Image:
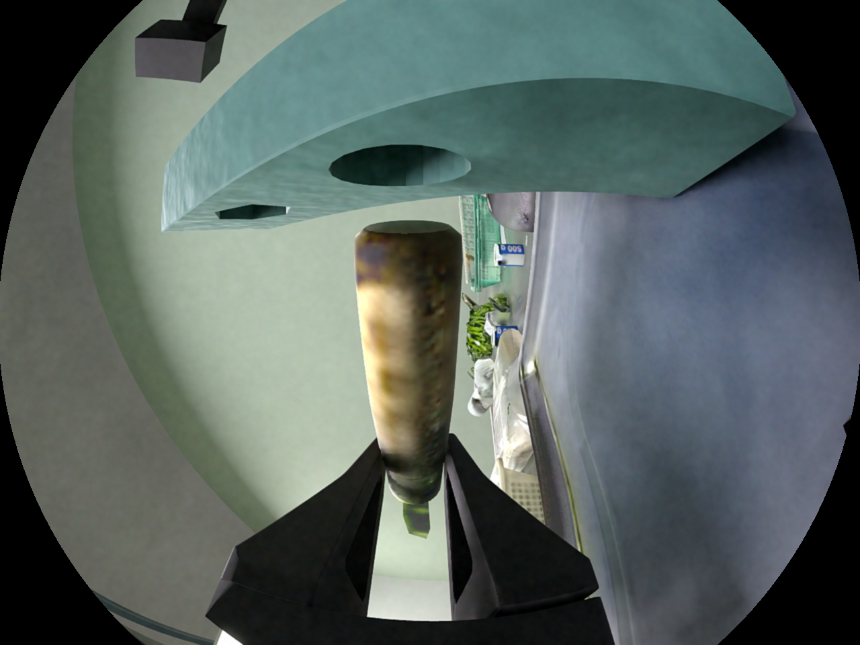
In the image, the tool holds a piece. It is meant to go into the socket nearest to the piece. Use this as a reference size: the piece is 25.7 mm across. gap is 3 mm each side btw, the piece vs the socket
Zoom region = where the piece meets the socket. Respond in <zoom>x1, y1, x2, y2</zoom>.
<zoom>210, 60, 710, 560</zoom>
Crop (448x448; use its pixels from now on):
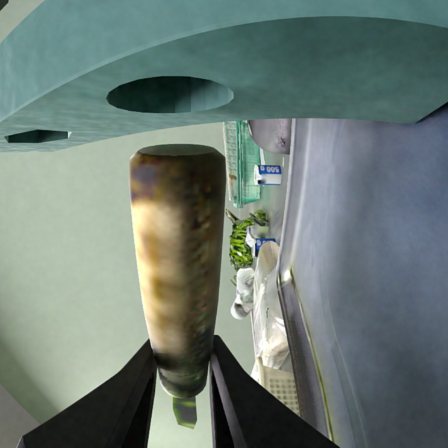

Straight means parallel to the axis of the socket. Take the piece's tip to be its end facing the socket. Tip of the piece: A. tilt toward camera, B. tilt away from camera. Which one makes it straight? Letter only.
B

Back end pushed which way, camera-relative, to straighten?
Toward the camera.

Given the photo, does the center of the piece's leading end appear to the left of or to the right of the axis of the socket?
right

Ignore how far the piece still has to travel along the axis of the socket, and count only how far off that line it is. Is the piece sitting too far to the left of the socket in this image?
No

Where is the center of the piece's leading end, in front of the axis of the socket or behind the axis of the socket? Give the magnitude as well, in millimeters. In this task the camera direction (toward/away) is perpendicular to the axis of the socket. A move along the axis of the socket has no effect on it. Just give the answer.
behind, 2.6 mm

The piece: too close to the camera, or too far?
Too far

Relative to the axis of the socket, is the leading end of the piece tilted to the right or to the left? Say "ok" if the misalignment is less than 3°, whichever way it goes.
ok

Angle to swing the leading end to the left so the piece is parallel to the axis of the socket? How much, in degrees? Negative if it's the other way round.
0
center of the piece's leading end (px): (177, 148)
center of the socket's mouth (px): (170, 98)
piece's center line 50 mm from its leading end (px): (180, 300)
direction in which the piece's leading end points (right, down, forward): [0.01, -0.89, -0.46]
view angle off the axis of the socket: 73°
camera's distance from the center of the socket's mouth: 7.0 cm
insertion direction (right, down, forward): [-0.02, -0.98, -0.21]
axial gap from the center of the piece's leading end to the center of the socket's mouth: 12.9 mm
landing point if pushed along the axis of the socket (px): (176, 101)
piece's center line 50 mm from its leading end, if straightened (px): (182, 324)
